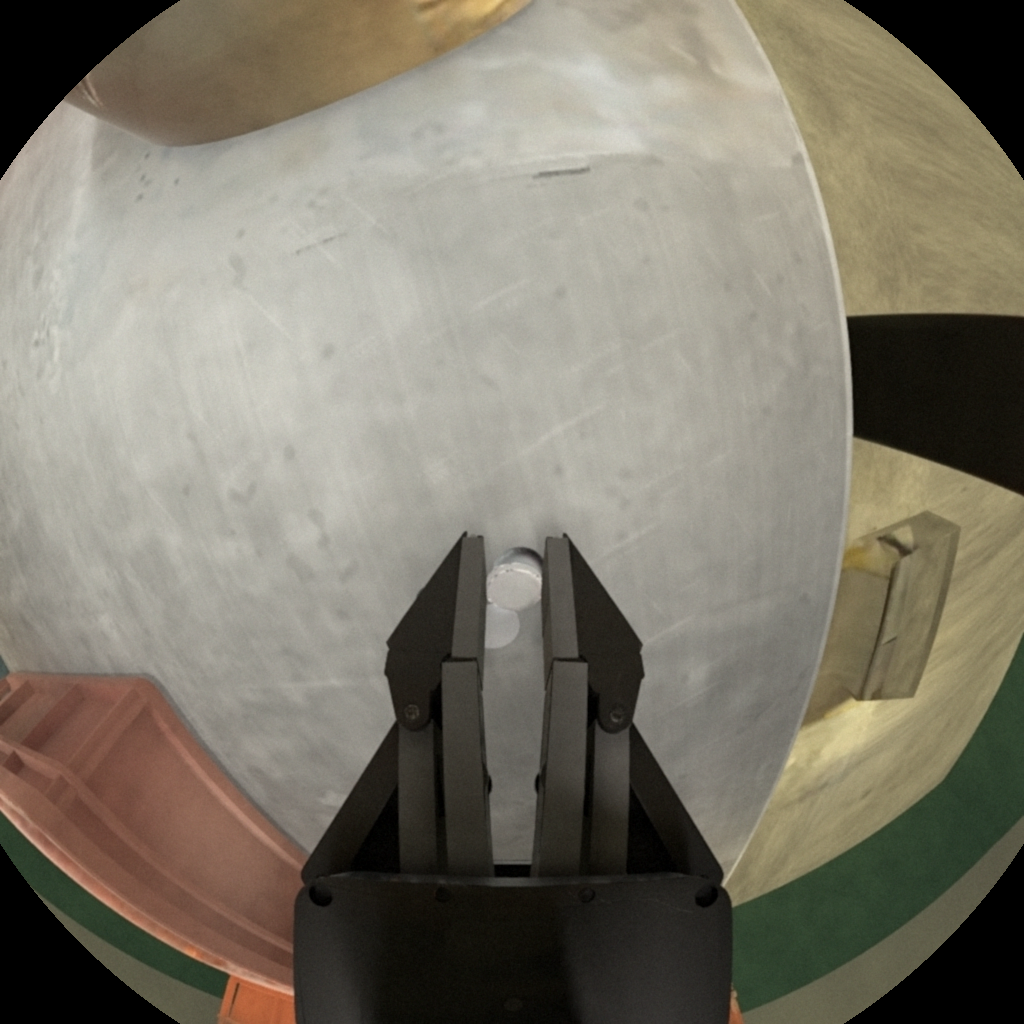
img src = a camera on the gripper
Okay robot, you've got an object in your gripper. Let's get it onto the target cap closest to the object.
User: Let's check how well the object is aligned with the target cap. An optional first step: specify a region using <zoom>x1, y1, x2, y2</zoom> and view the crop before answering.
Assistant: <zoom>450, 500, 570, 620</zoom>
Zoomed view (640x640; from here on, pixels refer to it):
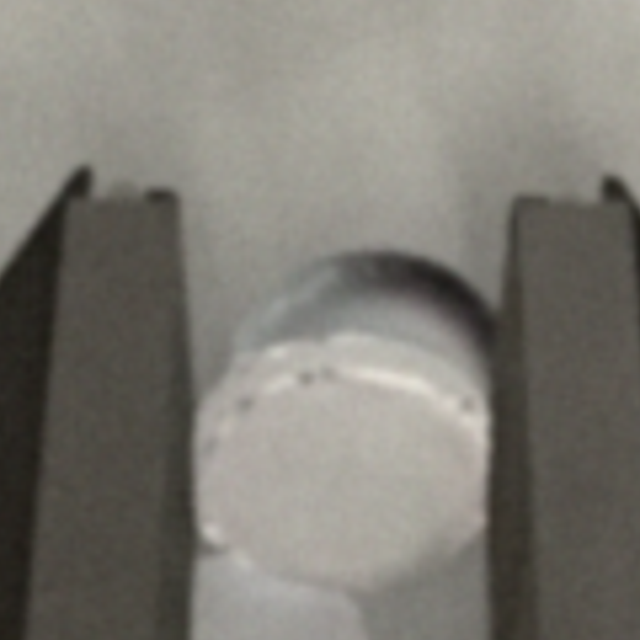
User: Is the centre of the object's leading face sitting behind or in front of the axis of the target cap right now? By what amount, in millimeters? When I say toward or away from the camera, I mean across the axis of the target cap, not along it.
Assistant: in front, 1.8 mm
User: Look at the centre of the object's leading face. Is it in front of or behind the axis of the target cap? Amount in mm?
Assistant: in front, 1.8 mm
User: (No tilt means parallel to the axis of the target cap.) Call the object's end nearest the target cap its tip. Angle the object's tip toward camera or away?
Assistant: away
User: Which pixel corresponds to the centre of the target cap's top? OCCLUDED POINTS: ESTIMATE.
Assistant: x=373, y=397
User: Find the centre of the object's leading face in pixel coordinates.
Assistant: x=342, y=457
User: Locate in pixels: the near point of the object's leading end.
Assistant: x=327, y=334
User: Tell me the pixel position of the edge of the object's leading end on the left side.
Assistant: x=186, y=471
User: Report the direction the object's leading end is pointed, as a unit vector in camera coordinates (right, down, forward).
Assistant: [-0.04, -0.51, 0.86]
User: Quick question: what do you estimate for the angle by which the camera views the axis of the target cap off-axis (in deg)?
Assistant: 27°
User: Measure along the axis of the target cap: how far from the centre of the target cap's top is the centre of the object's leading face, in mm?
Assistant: 10.9 mm
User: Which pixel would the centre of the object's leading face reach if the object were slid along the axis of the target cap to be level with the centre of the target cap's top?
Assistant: x=335, y=377
